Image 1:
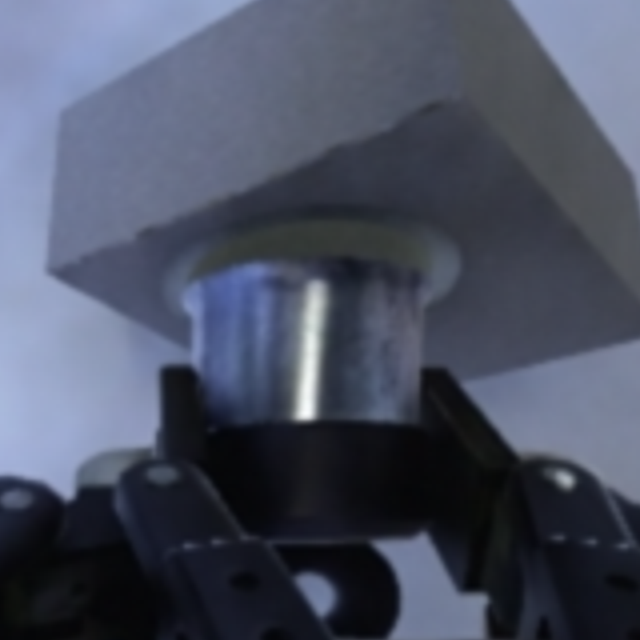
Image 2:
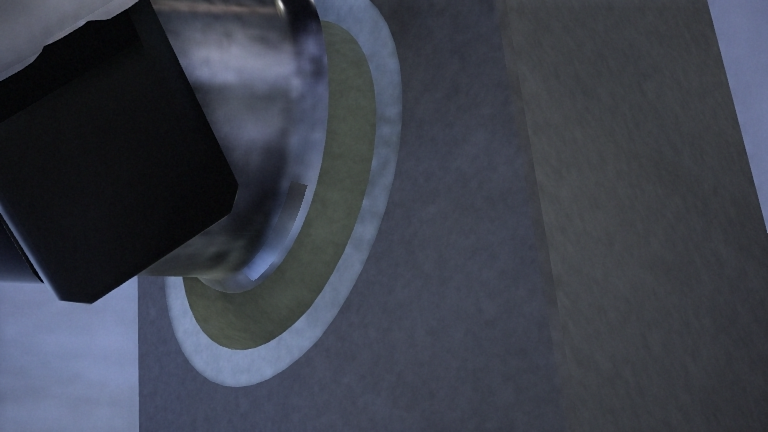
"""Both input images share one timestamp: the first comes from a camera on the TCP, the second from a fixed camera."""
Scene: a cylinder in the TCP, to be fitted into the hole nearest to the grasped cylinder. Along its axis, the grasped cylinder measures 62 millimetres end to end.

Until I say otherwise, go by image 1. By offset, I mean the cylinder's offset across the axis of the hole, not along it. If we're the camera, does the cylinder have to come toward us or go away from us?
away from us

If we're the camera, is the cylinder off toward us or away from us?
toward us

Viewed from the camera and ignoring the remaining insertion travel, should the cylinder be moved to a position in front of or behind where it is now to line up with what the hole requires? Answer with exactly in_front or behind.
behind

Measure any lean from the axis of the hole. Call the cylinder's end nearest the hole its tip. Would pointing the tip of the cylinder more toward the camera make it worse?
Yes

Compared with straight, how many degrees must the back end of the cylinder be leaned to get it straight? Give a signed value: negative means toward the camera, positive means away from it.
-11°

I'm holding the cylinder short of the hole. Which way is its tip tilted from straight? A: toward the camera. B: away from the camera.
A
